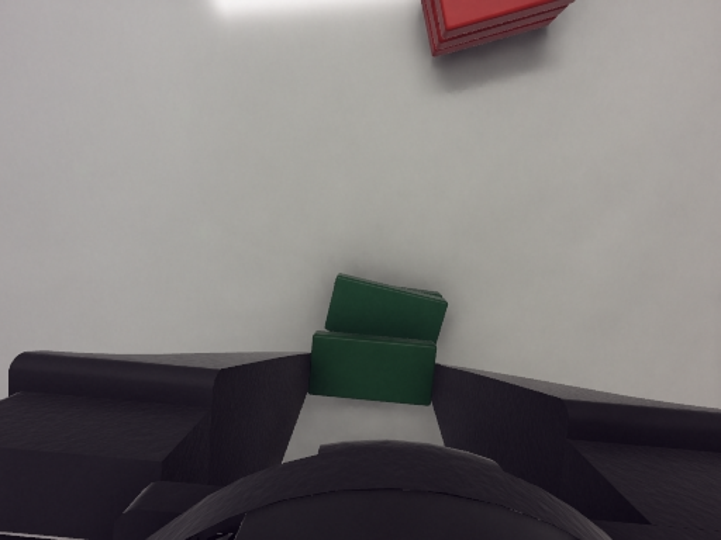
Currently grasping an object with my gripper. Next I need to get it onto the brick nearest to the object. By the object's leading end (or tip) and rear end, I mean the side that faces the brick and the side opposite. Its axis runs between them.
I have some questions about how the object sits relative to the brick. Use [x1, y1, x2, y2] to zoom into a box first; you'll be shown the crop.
[220, 230, 480, 490]
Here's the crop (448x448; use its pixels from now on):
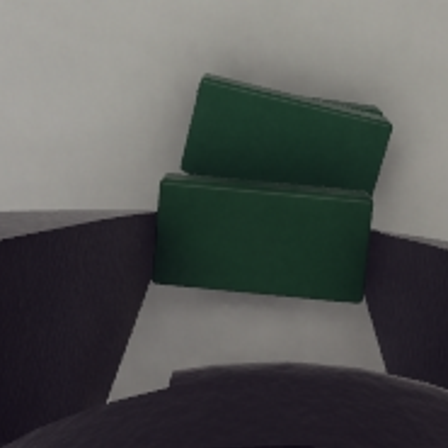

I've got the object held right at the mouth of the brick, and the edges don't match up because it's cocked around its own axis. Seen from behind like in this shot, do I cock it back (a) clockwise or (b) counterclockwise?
a

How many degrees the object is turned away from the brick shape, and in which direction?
8.7° counterclockwise

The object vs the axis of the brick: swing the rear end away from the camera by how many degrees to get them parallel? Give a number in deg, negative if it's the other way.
6.4

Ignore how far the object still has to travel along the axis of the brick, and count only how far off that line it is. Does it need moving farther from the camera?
No.

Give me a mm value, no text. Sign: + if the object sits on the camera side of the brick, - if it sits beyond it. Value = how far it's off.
-15.0

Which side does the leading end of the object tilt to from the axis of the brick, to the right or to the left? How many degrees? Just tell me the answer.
left, 0.7°

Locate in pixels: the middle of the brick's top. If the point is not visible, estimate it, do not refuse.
(285, 148)

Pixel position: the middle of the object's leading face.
(261, 231)

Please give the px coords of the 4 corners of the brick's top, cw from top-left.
(200, 76), (396, 124), (368, 218), (177, 172)

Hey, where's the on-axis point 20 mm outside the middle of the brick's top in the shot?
(291, 182)

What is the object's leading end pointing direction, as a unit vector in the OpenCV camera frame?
[0.02, -0.07, 1.00]

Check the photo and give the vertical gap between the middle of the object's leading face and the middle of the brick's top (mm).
7.1 mm

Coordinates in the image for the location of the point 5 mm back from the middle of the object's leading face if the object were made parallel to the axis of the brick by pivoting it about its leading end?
(261, 242)

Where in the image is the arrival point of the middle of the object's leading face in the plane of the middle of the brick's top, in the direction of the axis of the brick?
(261, 217)
